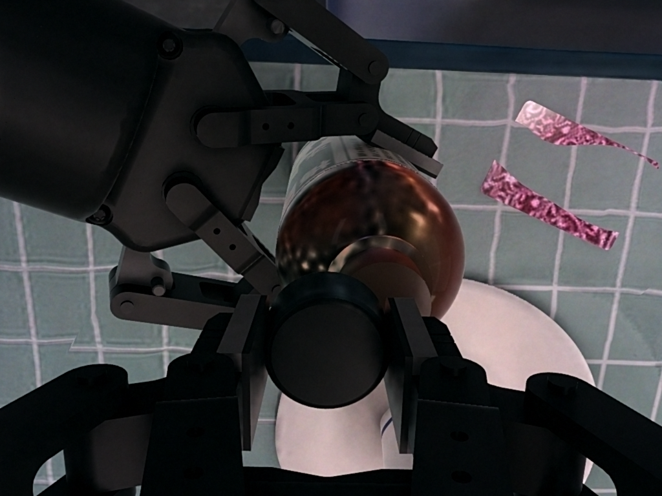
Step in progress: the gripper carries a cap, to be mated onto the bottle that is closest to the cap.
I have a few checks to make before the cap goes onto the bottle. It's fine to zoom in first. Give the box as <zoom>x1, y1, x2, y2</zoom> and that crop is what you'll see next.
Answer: <zoom>180, 136, 540, 496</zoom>
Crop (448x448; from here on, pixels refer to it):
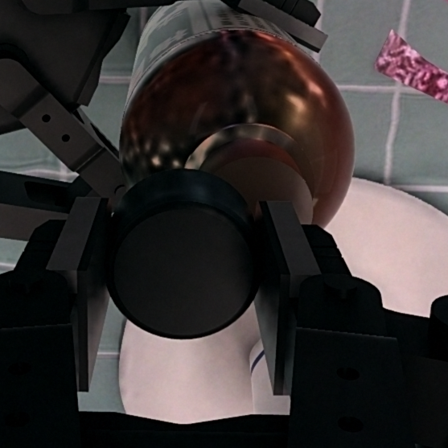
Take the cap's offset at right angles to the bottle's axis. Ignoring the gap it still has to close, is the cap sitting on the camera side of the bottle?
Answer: No
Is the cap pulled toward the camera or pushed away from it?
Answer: pushed
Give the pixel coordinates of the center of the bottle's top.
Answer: (254, 212)
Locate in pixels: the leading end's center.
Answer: (182, 237)
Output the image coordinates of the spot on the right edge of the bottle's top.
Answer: (313, 202)
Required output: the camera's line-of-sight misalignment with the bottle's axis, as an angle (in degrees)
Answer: 22.6°
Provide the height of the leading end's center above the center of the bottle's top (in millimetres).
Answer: 4.0 mm
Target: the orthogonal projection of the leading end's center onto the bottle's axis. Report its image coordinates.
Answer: (256, 219)
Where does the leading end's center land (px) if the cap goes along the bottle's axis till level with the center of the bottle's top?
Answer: (182, 229)
